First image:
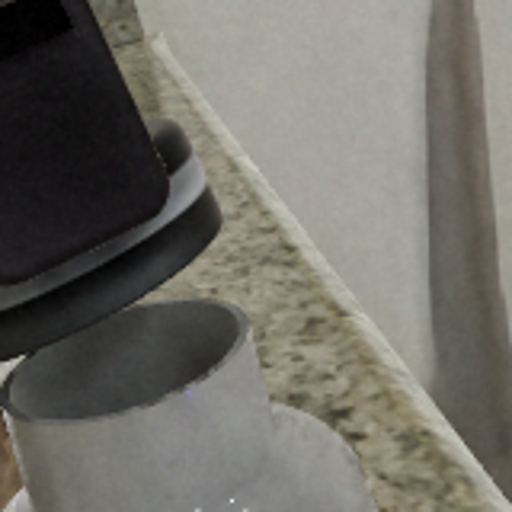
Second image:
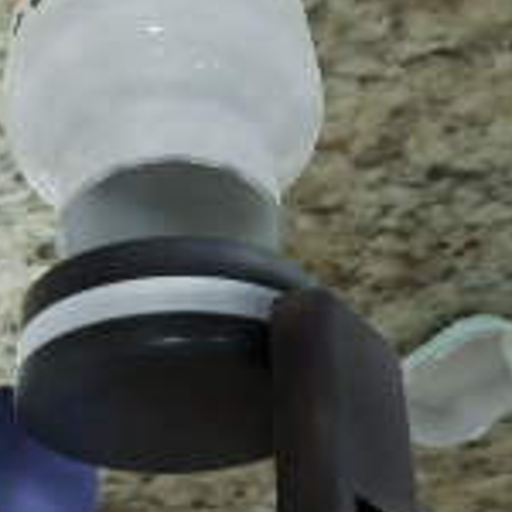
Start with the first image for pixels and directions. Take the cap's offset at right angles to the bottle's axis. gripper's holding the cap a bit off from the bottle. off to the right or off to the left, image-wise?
to the left
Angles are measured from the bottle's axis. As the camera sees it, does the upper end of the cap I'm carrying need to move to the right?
Yes
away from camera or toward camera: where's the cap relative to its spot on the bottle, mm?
away from camera, 2 mm
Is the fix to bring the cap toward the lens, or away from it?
Toward the lens, 2 mm.
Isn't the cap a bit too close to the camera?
No
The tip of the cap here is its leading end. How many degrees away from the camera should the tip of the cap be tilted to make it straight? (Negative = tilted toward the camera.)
6°
